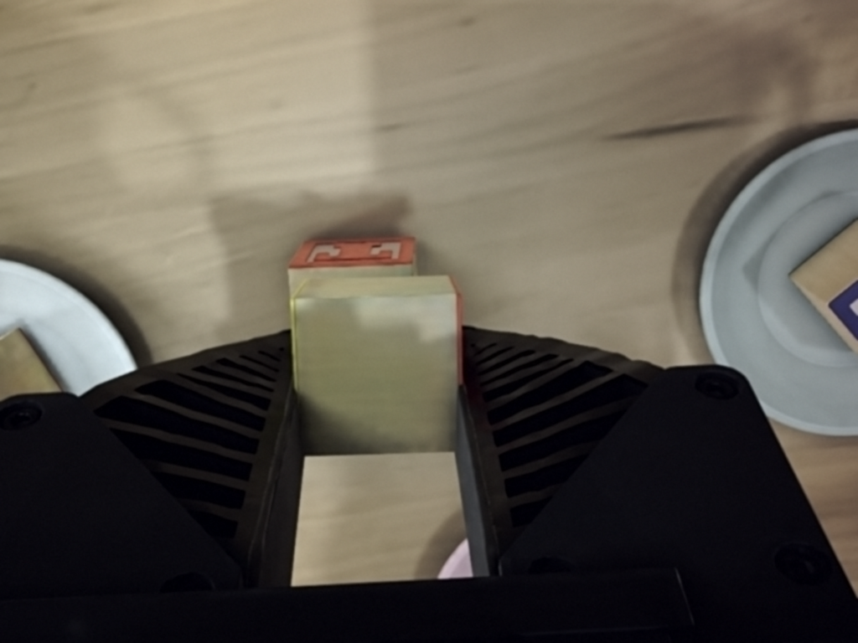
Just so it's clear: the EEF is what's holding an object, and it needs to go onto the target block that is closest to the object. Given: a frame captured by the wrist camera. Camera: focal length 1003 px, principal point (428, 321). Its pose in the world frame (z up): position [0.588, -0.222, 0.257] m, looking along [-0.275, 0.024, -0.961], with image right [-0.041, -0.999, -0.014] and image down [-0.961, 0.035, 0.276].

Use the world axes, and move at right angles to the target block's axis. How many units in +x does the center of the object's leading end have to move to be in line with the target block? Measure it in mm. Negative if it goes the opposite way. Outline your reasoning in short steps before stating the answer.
Move right ≈ -6.9 mm, along [-0.29, -0.96, 0.00]
Move away from the camera ≈ 6.0 mm, along [-0.96, 0.29, 0.00]
x: -6.9 × -0.29 + 6.0 × -0.96 = -3.8 mm
Final answer: -3.8
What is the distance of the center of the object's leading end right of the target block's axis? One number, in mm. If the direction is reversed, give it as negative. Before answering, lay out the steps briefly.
Leading end at (380, 346), target block at (353, 325)
Gap along the axis ≈ 29.3 mm
Pushed straight on, it lands at (388, 309)
Its miss has a component of 29.4 px right
Scale that way ≈ 4.25 px/mm
Offset = 29.4 / 4.25 = 6.9 mm
Final answer: 6.9
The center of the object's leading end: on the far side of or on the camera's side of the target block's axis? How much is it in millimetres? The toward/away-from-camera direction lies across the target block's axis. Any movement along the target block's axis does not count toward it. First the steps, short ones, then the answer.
Leading end at (380, 346), target block at (353, 325)
Gap along the axis ≈ 29.3 mm
Pushed straight on, it lands at (388, 309)
Its miss has a component of 24.3 px towards the camera
Scale that way ≈ 4.07 px/mm
Offset = 24.3 / 4.07 = 6.0 mm
Final answer: camera's side, 6.0 mm
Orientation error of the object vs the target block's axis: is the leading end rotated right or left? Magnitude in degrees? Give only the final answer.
left, 1°
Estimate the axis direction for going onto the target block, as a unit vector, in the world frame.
[0.00, 0.00, -1.00]
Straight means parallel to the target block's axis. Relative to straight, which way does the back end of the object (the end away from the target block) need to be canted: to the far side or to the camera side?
Far side
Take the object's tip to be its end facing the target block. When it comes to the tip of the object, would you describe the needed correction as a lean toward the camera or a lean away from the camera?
Toward
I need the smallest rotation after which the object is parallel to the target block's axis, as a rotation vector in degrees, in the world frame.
[-3, -7, 0]
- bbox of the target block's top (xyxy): [286, 260, 418, 388]
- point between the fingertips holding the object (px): (379, 328)
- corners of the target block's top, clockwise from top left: (286, 265), (412, 260), (418, 384), (297, 388)
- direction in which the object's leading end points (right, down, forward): [-0.03, -0.16, 0.99]
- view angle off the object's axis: 11°
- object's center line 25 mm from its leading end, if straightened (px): (372, 387)
